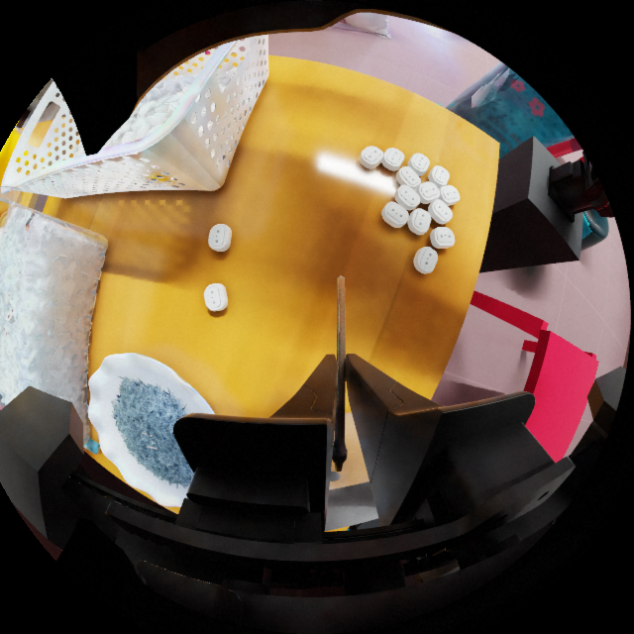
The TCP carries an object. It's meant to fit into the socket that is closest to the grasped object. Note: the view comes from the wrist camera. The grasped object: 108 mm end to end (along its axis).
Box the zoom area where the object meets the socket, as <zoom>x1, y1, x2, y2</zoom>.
<zoom>280, 410, 380, 510</zoom>
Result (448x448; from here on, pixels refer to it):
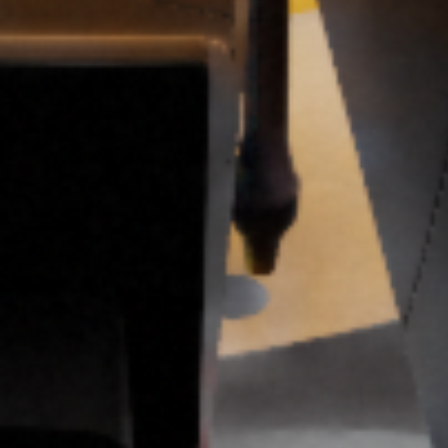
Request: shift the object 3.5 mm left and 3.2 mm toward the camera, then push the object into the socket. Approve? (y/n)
No. Tilt the object's rear end 8° away from the camera, pivoting on its leading end. Then make that move, and guide it straight in.
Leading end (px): x=260, y=266
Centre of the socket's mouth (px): x=231, y=296
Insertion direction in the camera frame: [0.00, 1.00, 0.07]
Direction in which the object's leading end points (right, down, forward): [0.02, 0.98, 0.21]
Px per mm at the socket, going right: 7.8
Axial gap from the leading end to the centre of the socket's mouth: 2.9 mm
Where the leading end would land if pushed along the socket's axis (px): x=259, y=282
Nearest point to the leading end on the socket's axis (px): x=232, y=280
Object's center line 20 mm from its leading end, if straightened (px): x=266, y=144
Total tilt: 8°
